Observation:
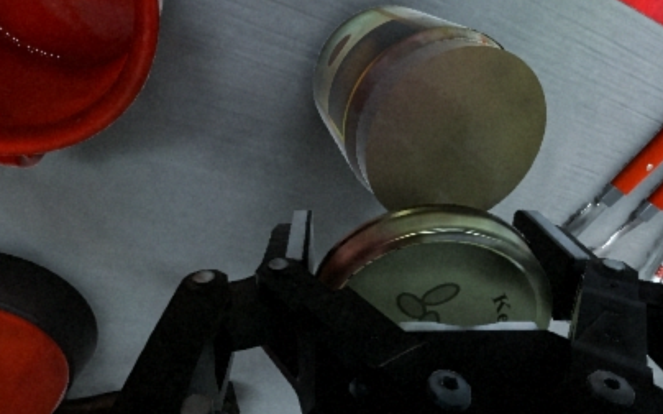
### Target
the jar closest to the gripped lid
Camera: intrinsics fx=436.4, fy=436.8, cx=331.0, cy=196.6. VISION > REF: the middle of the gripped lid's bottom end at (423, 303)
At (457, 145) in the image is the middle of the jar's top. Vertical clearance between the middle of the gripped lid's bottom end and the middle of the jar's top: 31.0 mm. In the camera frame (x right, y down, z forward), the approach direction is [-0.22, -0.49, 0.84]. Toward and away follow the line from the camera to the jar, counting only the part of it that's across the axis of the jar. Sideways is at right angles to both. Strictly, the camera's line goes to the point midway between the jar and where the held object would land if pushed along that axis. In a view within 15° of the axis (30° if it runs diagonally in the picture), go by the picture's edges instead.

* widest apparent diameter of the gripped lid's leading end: 235 px
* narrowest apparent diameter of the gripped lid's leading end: 174 px
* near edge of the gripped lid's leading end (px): (356, 226)
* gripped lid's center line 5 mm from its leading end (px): (427, 314)
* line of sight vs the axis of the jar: 37 degrees
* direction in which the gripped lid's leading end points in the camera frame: [-0.02, -0.48, 0.87]
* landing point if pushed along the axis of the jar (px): (392, 247)
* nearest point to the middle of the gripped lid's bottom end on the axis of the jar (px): (507, 188)
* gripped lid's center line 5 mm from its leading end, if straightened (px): (430, 314)
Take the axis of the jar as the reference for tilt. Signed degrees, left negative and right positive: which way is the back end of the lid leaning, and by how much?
-8°
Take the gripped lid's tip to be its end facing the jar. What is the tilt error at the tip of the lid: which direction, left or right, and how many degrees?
Right, 8°
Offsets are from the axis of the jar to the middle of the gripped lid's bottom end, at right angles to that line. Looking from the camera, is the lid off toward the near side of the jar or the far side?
Far side
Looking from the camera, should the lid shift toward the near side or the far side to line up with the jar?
Near side
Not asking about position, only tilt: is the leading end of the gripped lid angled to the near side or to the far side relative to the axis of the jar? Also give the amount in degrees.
far side, 8 degrees
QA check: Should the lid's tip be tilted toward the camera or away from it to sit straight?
The tip should be tilted 8° toward the camera.
